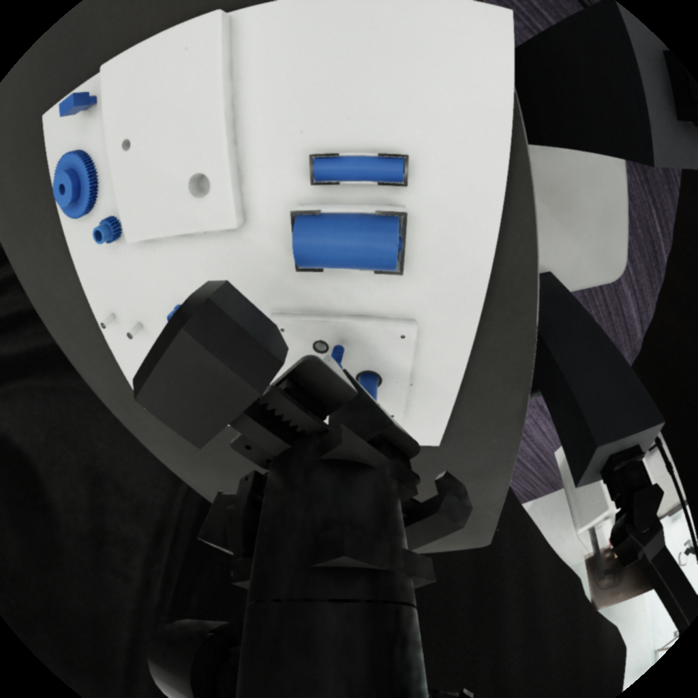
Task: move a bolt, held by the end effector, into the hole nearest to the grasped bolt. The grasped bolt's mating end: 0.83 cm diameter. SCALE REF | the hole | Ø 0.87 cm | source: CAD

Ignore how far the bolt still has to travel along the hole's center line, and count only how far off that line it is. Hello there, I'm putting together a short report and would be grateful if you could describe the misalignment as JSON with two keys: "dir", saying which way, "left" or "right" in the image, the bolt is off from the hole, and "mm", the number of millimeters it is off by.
{"dir": "right", "mm": 13.6}

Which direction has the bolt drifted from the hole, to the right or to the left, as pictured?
It has drifted to the right.

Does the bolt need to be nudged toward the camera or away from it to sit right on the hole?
Away from it
